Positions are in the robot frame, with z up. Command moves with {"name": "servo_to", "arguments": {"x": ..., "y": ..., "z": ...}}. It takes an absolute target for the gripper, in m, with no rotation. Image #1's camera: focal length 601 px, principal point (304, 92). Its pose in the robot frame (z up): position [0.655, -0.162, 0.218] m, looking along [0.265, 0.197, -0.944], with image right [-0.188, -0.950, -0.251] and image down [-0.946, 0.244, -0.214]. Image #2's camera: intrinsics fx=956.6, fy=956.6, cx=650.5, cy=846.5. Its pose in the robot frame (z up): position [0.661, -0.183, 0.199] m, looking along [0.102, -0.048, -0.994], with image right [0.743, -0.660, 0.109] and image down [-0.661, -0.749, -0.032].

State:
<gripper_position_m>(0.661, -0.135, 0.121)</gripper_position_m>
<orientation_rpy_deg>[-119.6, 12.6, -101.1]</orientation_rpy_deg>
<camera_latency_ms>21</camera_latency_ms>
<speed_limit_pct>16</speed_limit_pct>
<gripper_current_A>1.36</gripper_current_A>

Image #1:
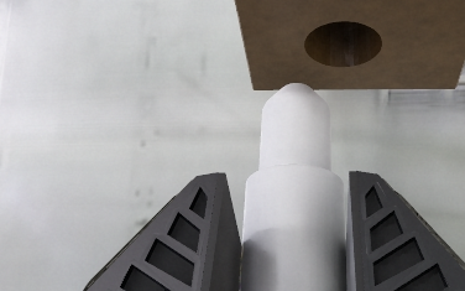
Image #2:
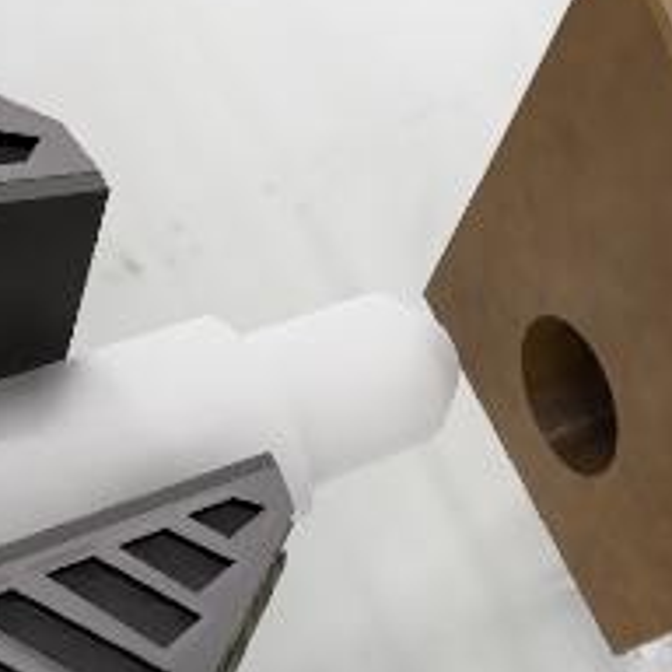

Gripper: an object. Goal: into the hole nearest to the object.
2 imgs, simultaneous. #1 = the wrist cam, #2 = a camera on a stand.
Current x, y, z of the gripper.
(0.661, -0.135, 0.121)
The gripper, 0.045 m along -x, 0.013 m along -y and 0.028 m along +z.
{"name": "servo_to", "arguments": {"x": 0.616, "y": -0.148, "z": 0.149}}
